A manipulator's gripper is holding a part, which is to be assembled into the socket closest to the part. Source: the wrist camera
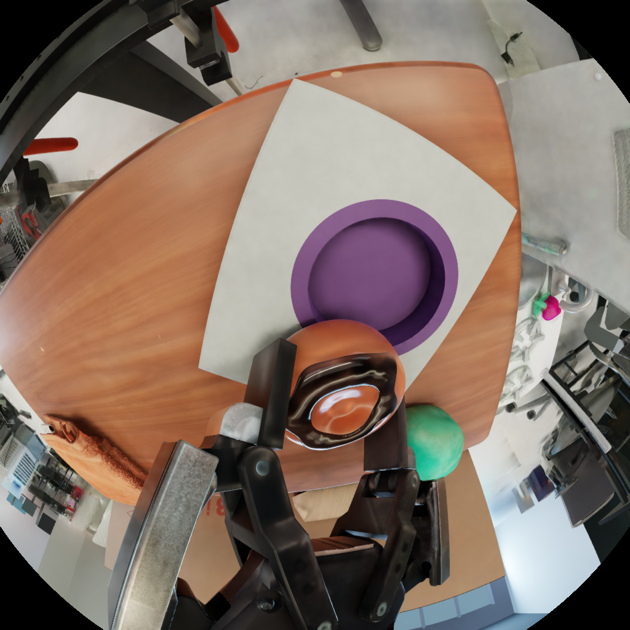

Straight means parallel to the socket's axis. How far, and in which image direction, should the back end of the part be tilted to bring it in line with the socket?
11° to the left
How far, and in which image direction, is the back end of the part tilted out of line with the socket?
11° to the right
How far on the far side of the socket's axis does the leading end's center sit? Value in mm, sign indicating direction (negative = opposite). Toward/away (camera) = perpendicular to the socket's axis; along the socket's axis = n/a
+28.9
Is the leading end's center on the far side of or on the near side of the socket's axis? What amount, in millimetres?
Far side, 28.9 mm
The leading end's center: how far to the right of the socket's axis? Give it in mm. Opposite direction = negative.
-32.8
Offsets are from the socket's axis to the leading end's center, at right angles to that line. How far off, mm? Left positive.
32.8 mm
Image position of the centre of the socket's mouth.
[380, 290]
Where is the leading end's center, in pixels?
[328, 372]
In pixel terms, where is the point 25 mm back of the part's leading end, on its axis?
[345, 412]
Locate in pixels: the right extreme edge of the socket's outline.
[444, 270]
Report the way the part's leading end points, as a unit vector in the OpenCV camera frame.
[-0.23, -0.46, 0.86]
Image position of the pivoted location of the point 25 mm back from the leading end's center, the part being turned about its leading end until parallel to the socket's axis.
[333, 413]
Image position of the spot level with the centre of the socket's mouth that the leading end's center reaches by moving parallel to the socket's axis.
[327, 362]
